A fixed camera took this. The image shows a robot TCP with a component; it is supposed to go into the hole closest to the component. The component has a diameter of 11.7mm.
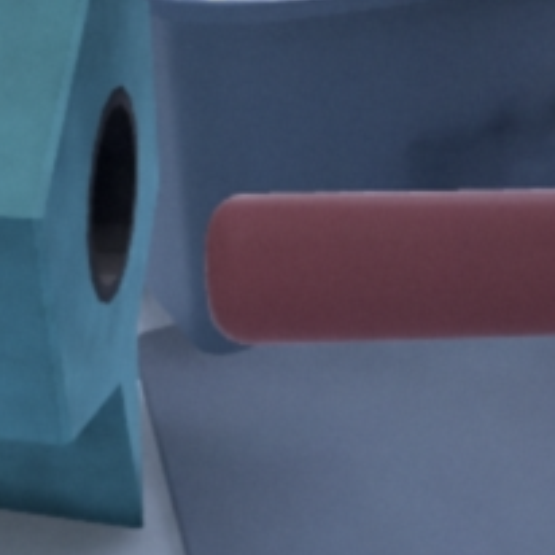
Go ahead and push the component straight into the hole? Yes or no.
No. Swing the component's back end 5.6° down in the image, pivoting on its leading end. Shift the component 6 mm up in the image and 5 mm farther from the camera. Then slide it straight in.
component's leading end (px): (209, 269)
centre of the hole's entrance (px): (115, 194)
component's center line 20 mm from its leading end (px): (472, 265)
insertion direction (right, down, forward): [-0.98, -0.05, 0.21]
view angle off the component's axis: 82.8°
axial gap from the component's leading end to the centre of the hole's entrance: 9 mm
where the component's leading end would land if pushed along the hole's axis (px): (96, 260)
